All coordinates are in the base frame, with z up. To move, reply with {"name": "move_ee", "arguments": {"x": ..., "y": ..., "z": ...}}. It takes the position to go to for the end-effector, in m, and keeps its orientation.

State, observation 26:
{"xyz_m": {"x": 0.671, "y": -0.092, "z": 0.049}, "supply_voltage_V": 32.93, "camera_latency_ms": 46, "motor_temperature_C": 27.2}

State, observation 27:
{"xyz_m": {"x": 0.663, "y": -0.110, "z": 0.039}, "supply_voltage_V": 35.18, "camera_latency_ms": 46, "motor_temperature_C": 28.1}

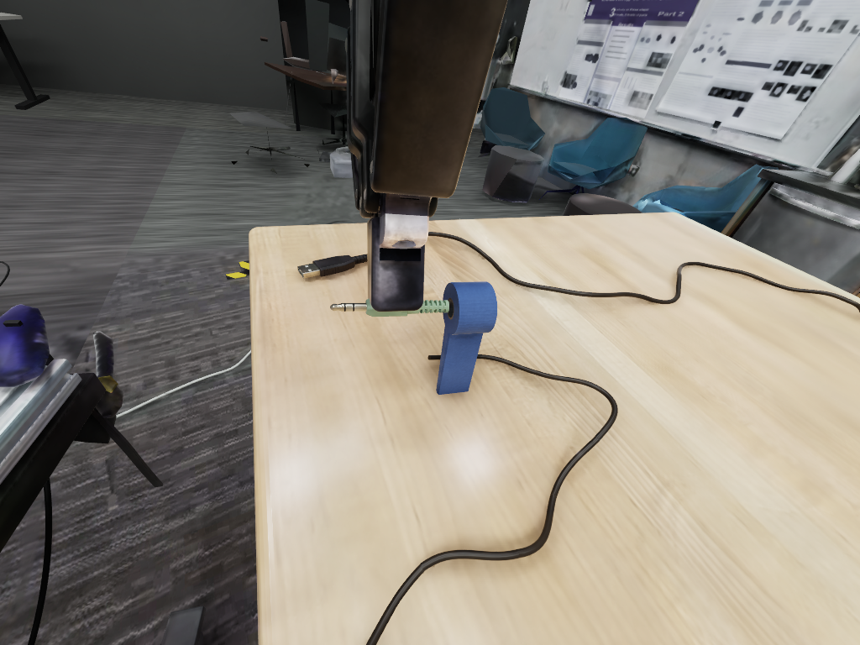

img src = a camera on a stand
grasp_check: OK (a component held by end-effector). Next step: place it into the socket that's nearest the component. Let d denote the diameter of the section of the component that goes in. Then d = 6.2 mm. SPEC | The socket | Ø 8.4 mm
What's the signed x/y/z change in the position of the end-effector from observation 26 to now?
{"x": -0.008, "y": -0.018, "z": -0.010}
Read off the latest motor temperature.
28.1 C
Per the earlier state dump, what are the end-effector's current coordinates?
{"x": 0.663, "y": -0.110, "z": 0.039}
